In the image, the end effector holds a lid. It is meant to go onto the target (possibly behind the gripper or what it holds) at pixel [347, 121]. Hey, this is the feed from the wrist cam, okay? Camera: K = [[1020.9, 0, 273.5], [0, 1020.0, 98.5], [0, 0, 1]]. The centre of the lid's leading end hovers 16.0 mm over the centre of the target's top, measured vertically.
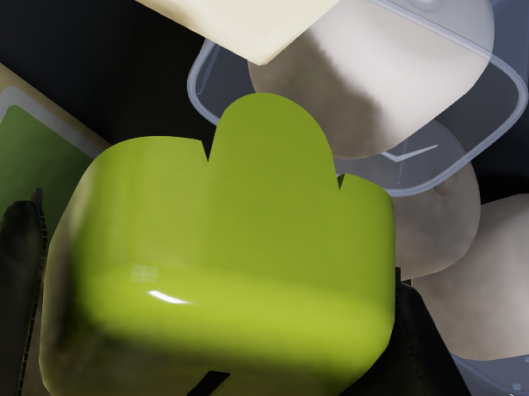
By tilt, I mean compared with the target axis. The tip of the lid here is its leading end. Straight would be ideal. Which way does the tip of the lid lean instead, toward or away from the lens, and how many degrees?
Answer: Away from the lens, 2.5°

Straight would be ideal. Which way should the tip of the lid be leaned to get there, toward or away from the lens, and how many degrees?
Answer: Toward the lens, 2.5°

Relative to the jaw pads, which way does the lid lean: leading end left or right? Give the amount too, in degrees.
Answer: 0.7° left

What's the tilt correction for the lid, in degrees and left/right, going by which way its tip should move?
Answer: 13.7° right

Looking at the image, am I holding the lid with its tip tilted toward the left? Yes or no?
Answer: Yes

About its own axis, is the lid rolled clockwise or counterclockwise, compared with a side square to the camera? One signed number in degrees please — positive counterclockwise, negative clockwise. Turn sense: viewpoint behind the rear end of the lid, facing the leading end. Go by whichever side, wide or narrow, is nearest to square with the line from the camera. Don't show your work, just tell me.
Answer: -18.5

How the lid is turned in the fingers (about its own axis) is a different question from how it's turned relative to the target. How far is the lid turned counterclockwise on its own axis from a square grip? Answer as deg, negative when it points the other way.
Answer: 0.2
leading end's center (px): [216, 180]
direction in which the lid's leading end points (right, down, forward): [0.00, -0.81, 0.59]
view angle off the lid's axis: 58.3°
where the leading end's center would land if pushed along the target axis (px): [244, 94]
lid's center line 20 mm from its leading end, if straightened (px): [175, 303]
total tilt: 13.9°
